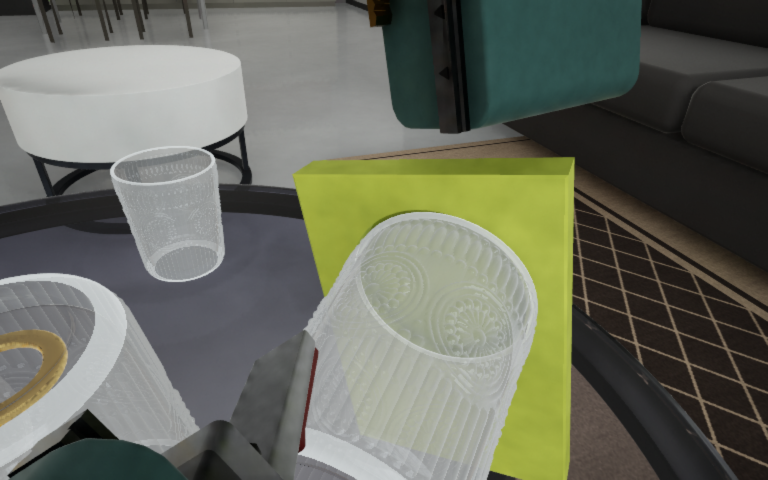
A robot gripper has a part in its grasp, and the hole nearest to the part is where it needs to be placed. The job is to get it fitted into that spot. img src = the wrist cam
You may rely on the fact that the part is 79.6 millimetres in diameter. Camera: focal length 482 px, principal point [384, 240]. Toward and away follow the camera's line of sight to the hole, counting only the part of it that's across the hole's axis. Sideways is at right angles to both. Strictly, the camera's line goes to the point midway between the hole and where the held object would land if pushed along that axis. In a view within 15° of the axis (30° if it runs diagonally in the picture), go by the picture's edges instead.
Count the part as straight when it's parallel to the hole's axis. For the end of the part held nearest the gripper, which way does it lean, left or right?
right
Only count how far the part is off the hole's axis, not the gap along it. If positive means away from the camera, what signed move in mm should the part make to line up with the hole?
+9.6 mm
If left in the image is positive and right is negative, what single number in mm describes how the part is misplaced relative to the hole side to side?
-2.7 mm
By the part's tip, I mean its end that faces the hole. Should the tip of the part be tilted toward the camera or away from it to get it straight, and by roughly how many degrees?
Away from the camera, 3°
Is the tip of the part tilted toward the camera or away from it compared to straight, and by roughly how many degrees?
Toward the camera, 3°
